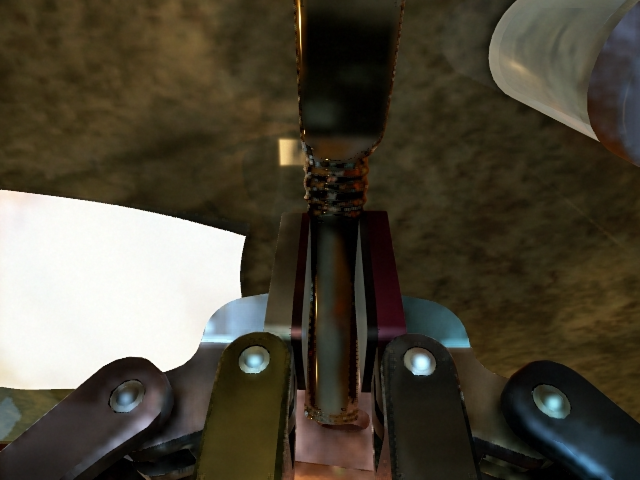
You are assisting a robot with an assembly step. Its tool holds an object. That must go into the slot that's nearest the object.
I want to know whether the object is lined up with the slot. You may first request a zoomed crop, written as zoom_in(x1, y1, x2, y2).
zoom_in(250, 290, 430, 470)
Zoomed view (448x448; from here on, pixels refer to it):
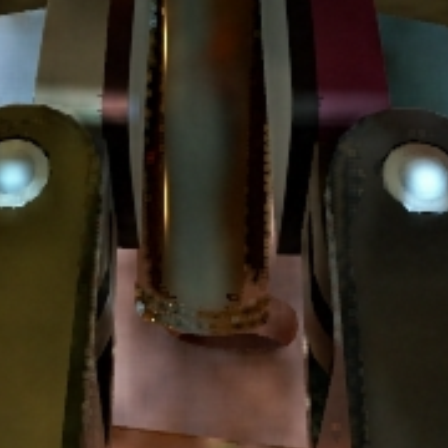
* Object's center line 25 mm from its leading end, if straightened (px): [199, 254]
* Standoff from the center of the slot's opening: 10.7 mm

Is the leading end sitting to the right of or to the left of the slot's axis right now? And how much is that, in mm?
4.6 mm left

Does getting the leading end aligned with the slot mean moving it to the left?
No

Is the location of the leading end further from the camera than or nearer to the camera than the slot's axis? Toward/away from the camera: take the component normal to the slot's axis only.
Nearer

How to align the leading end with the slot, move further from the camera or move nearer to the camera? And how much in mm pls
2.3 mm further

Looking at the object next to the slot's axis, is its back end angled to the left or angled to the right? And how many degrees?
1° right
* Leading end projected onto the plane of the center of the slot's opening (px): [203, 333]

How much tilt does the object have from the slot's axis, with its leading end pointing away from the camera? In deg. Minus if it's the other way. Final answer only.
-11

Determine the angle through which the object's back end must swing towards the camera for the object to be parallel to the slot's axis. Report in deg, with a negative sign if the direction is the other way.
+11
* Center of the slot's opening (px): [230, 319]
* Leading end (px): [202, 312]
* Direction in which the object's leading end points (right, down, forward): [0.01, 0.79, 0.61]
